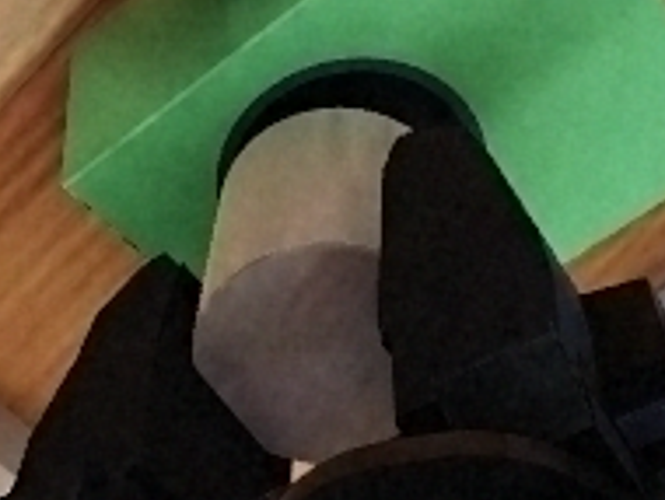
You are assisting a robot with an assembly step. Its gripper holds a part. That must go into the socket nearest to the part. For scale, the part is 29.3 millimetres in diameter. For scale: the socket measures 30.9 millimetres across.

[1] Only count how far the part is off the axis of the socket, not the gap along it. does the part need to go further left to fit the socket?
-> no

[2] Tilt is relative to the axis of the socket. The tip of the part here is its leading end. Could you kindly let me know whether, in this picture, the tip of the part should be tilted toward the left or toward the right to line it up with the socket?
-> The tip should be tilted toward the left.

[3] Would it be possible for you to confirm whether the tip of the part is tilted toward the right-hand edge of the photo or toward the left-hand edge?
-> It is tilted toward the right-hand edge.

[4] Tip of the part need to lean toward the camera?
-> Yes
